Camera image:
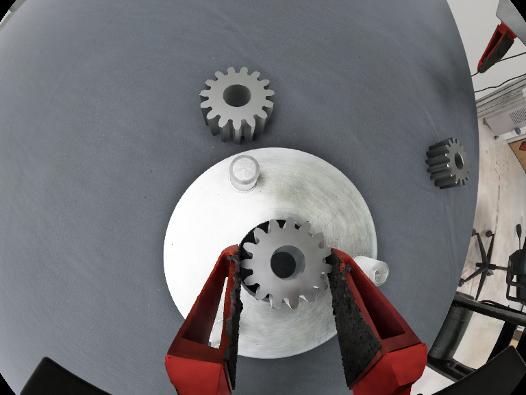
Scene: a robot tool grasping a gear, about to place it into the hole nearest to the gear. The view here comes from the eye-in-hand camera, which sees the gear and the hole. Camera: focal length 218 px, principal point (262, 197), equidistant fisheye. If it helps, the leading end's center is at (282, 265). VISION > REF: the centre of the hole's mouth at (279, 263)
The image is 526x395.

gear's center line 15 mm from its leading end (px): (285, 263)
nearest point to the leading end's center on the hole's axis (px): (282, 265)
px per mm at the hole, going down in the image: 1.7
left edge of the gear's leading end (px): (243, 266)
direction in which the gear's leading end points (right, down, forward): [-0.02, 0.34, 0.94]
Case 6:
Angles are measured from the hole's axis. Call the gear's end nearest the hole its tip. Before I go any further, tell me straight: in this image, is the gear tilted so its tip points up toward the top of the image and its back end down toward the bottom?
No
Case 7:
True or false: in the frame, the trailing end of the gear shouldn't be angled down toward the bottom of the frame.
False
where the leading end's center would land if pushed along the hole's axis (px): (279, 262)
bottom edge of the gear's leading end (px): (282, 303)
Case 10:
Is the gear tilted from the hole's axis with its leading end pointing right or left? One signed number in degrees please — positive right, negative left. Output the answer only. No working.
5
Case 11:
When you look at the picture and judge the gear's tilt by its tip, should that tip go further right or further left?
The tip should go further left.
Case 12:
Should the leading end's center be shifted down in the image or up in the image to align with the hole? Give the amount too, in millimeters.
0.5 mm down
